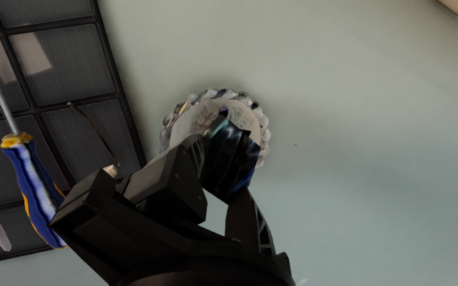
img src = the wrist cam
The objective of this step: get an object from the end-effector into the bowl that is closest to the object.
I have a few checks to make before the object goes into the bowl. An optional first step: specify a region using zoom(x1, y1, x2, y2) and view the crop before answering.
zoom(120, 40, 310, 230)
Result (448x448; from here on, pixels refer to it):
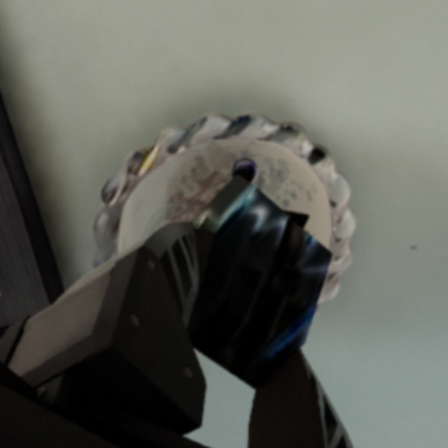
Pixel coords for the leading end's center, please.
(238, 274)
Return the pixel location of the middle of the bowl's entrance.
(227, 244)
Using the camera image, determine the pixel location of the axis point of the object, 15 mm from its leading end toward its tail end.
(255, 289)
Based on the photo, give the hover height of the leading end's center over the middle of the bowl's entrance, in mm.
20.9 mm
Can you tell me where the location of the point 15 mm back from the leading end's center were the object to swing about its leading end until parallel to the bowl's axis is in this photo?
(245, 298)
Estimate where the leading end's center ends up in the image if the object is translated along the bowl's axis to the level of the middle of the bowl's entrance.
(230, 244)
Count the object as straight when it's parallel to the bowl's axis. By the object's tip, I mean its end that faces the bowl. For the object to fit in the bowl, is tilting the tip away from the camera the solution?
No
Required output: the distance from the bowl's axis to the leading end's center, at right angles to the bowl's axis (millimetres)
1.0 mm
